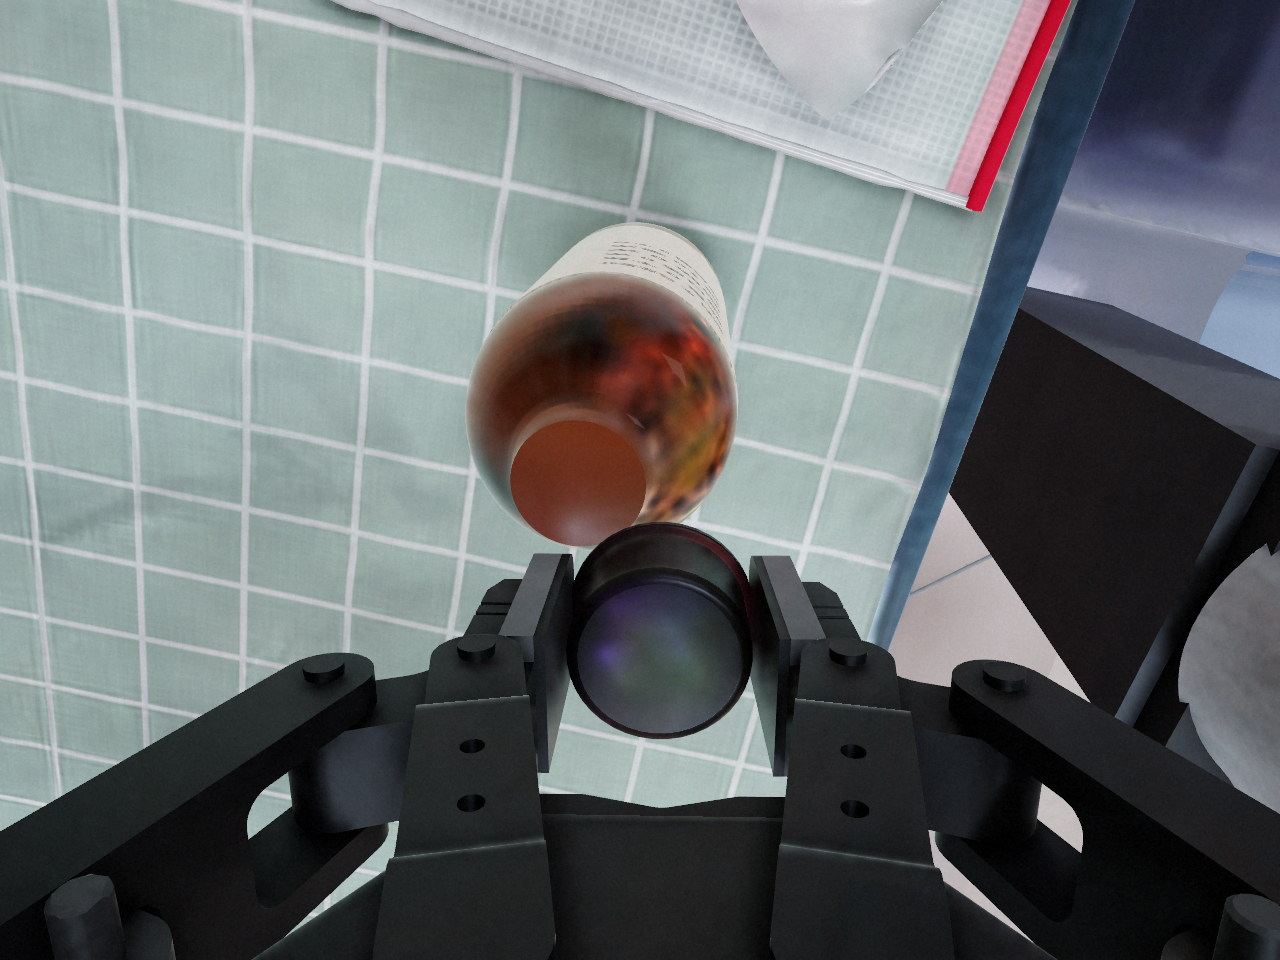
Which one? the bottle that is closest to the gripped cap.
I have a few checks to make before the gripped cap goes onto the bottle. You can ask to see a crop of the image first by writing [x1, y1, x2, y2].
[300, 310, 790, 800]
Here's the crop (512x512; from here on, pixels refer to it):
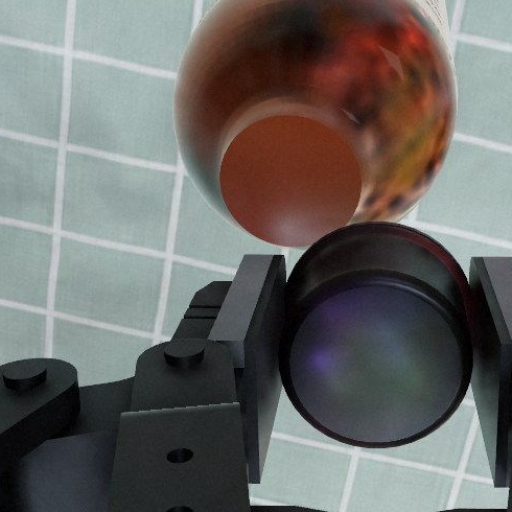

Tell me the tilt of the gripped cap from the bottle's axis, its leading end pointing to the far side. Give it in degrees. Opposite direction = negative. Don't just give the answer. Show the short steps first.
Leading end at [377, 311]
20 mm back along its center line: [375, 363]
If it were straight, that would be at [372, 377]
The difference has a component of 13.8 px to the near side
At about 5.44 px/mm, that's 13.8 / 5.44 = 2.5 mm
Its tail end leans asin(2.5 / 20) = 7° that way, so its leading end points to the far side
=> 7

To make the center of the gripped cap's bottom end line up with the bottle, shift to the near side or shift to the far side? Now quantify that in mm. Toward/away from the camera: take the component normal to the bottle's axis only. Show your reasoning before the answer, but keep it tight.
Leading end at [377, 311], bottle at [290, 183]
Gap along the axis ≈ 13.9 mm
Pushed straight on, it lands at [380, 273]
Its miss has a component of 71.5 px to the far side
Scale that way ≈ 4.81 px/mm
Offset = 71.5 / 4.81 = 14.9 mm
=> near side, 14.9 mm

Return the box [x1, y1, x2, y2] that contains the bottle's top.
[218, 114, 361, 247]

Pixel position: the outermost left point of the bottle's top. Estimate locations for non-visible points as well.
[219, 169]

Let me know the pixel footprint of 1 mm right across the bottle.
5.4

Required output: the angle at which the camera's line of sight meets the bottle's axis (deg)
24 degrees

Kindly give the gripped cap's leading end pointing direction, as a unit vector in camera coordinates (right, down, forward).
[0.04, -0.26, 0.96]
